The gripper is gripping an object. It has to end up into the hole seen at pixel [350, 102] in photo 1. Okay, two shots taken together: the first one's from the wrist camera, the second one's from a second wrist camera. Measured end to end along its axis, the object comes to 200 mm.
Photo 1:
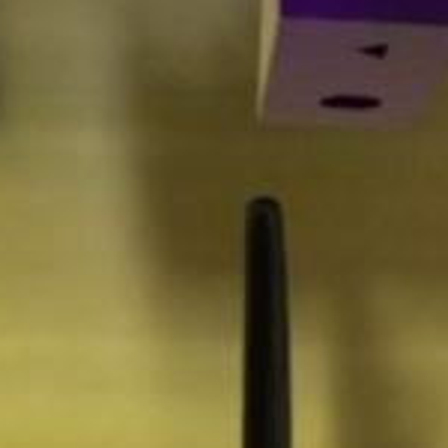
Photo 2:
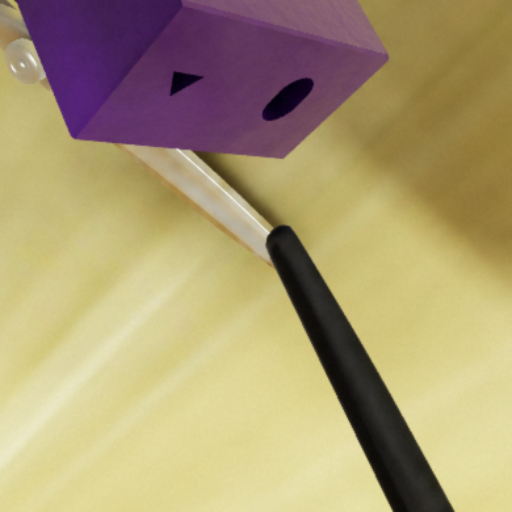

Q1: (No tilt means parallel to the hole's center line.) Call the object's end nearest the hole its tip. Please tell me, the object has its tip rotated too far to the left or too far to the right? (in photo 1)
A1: Too far to the left.
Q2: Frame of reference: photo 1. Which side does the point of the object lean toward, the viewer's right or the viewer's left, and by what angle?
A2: The viewer's left, 3°
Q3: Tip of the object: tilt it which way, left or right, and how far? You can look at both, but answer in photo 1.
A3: 3° to the right
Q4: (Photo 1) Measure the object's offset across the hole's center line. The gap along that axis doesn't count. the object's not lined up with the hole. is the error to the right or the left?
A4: to the left
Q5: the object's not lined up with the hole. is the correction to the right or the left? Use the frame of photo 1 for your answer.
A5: to the right
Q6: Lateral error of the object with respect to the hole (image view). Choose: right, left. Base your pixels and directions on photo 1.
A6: Left
